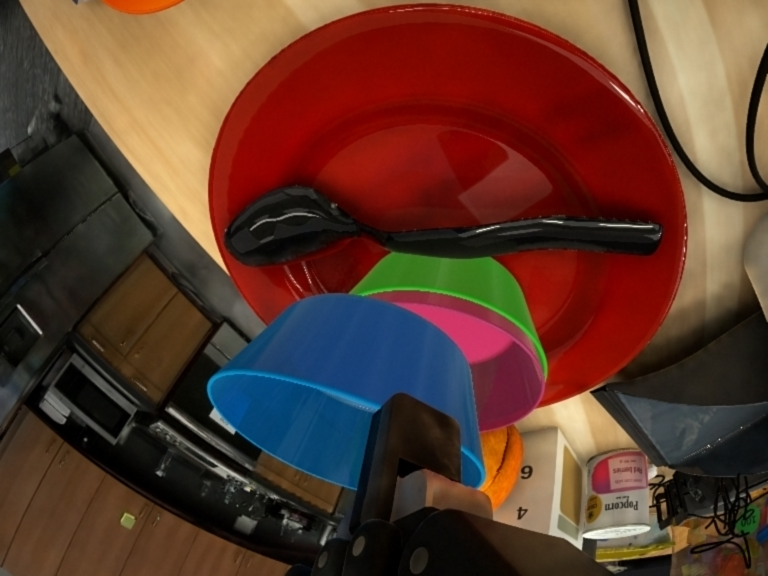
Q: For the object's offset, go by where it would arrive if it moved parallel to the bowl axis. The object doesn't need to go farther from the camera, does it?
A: Yes, it does.
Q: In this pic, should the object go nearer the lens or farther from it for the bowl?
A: Farther
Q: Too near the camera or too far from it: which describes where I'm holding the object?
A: Too near the camera.
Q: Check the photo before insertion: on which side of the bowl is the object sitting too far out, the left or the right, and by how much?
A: The left, 28.5 mm
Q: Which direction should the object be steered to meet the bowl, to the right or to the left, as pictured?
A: It should be steered to the right.
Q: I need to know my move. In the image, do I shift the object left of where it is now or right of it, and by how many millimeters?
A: Right of it, 28.5 mm
